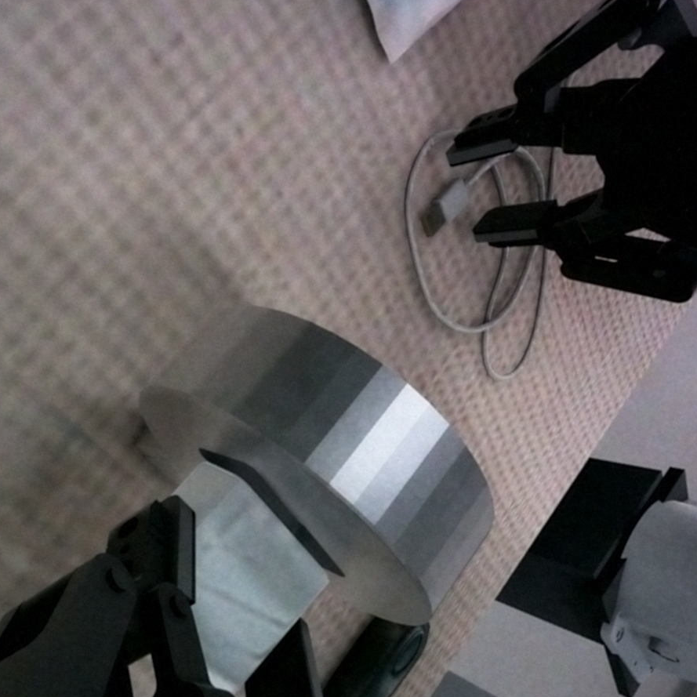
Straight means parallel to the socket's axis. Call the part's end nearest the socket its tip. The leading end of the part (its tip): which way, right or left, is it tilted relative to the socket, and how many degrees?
Right, 3°

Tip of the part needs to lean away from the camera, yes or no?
Yes
